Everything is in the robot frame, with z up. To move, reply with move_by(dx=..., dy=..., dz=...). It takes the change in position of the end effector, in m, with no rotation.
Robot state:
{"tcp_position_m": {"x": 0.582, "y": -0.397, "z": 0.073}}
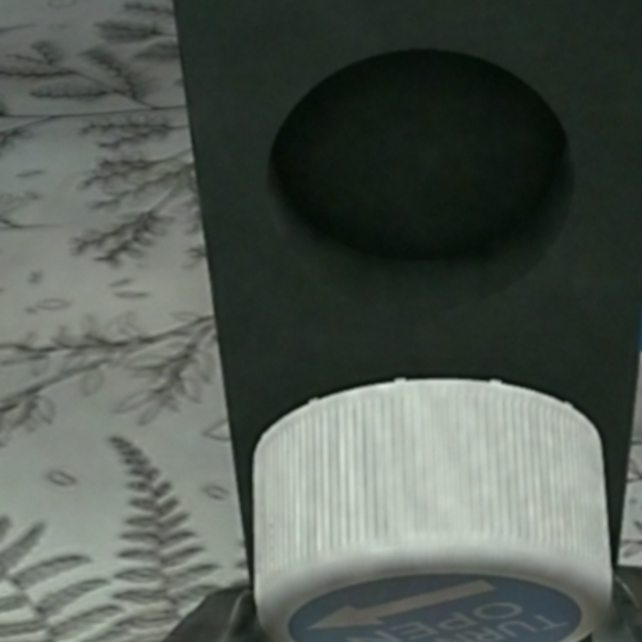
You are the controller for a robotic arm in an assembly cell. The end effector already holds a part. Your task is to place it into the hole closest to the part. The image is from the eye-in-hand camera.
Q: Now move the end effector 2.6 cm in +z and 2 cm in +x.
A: move_by(dx=0.020, dy=0.000, dz=0.026)
